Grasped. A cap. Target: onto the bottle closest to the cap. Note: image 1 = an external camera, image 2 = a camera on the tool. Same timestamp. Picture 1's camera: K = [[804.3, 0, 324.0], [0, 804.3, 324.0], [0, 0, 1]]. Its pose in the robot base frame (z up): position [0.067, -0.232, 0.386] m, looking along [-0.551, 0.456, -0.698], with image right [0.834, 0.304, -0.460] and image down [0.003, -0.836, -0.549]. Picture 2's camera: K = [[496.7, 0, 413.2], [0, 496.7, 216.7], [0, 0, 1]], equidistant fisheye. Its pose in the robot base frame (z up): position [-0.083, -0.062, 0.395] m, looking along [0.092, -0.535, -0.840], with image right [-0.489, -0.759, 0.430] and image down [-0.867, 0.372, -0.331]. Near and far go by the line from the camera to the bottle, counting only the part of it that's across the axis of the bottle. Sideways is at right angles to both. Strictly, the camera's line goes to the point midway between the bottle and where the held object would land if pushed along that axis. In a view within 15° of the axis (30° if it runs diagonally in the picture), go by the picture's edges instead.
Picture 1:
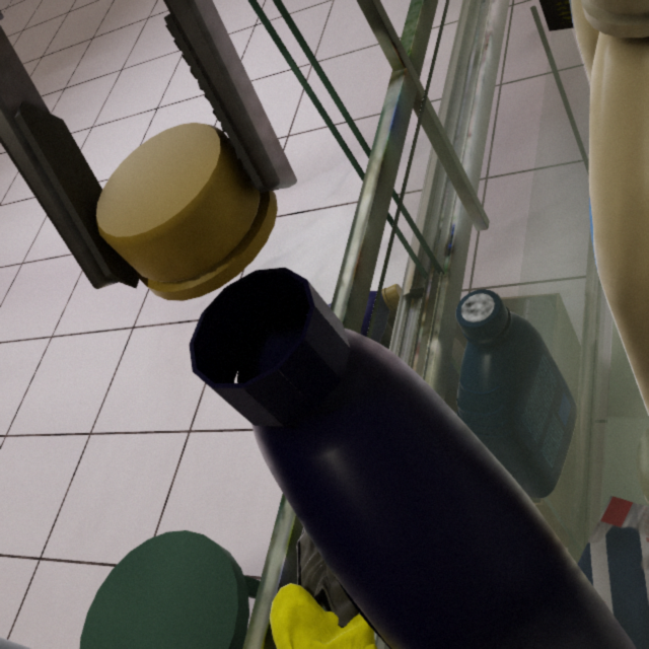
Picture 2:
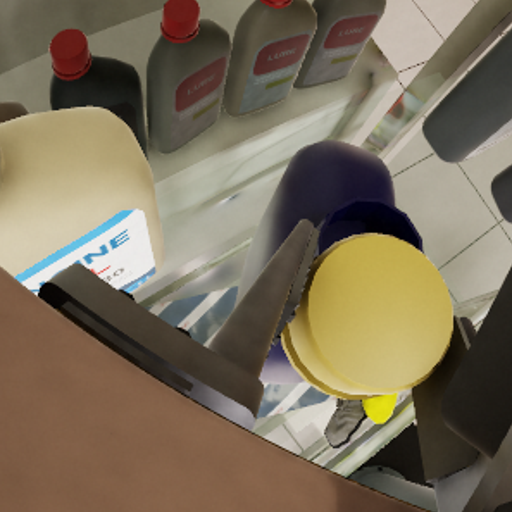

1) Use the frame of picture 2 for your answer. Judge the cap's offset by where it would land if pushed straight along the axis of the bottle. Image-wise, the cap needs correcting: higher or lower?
Higher

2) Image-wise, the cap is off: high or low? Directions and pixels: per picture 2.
Low

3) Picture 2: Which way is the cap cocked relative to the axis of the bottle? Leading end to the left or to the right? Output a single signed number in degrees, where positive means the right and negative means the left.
0

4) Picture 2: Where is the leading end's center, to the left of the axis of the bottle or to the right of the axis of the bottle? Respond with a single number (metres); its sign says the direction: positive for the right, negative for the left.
-0.0100

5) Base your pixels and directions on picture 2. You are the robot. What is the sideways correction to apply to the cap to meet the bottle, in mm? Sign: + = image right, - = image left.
+10.0 mm
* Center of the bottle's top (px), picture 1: [249, 325]
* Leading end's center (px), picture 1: [208, 235]
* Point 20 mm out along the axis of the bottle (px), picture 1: [208, 282]
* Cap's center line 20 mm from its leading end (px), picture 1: [167, 189]
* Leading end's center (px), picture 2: [353, 324]
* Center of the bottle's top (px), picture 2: [373, 250]
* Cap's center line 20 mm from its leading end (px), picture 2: [377, 313]
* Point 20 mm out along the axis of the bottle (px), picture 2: [396, 233]
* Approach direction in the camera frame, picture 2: [-0.43, 0.33, 0.84]
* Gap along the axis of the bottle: 0.0112 m
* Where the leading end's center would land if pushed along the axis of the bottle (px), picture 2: [342, 328]
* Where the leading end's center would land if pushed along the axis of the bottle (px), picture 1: [229, 259]
